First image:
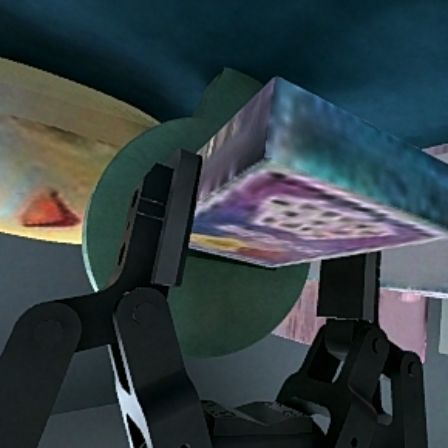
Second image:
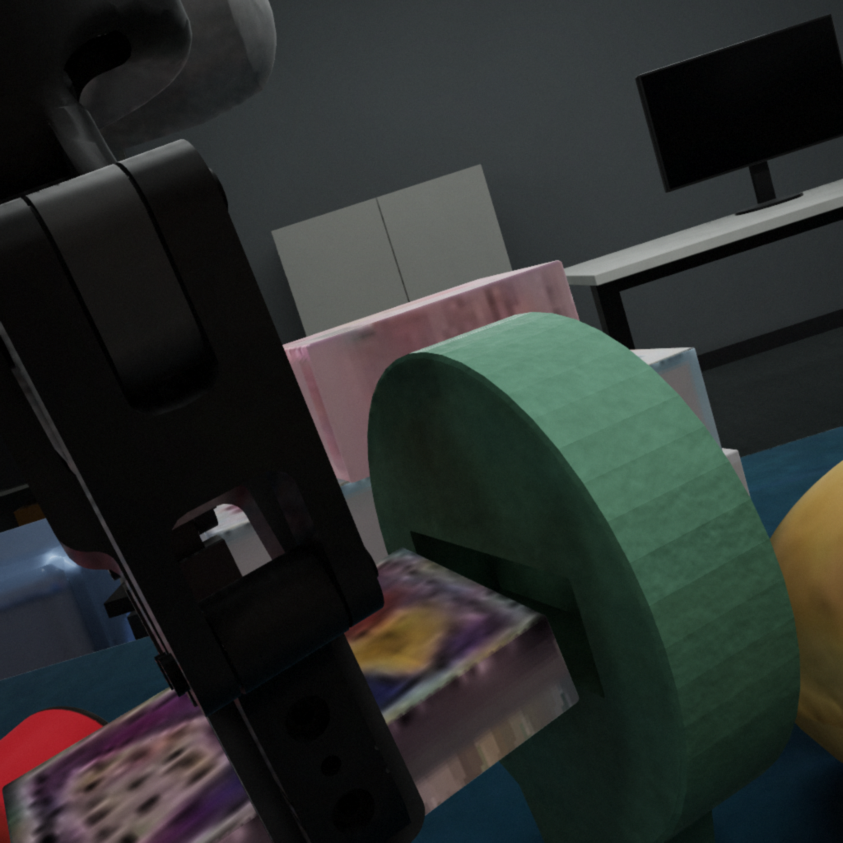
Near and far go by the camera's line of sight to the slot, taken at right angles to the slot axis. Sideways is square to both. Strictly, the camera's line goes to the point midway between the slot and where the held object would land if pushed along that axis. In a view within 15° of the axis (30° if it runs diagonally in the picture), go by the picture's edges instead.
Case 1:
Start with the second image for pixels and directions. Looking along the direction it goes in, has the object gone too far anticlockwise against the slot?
No

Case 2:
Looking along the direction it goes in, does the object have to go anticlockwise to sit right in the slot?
Yes

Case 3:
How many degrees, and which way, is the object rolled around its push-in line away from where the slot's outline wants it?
3° clockwise.

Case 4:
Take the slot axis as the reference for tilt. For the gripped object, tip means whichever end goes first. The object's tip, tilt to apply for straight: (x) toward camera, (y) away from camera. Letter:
y

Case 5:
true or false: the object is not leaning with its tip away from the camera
true

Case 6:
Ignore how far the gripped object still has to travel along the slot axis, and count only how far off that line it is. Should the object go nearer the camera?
No

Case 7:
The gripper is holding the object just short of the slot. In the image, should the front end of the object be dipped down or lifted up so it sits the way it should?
down
